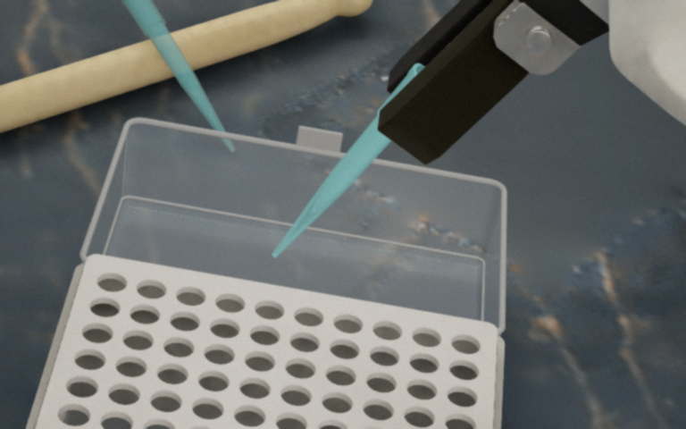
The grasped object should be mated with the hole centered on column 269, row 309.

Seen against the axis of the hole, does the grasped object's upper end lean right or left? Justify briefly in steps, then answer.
Lower end at [274, 255]
30 mm back along its center line: [338, 180]
If it were straight, that would be at [289, 162]
The difference has a component of 50.8 px right
At about 3.93 px/mm, that's 50.8 / 3.93 = 12.9 mm
Its upper end leans asin(12.9 / 30) = 25° that way, so its lower end points left
Final answer: Right
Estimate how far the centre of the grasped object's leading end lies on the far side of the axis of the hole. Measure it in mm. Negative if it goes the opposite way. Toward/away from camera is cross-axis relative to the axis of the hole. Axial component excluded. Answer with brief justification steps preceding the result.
Lower end at [274, 255], hole at [269, 309]
Gap along the axis ≈ 13.4 mm
Pushed straight in, it lands at [267, 294]
Its miss has a component of 14.2 px away from the camera
Scale that way ≈ 2.37 px/mm
Offset = 14.2 / 2.37 = 6.0 mm
Final answer: 6.0
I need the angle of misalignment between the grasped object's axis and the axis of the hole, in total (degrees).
26 deg
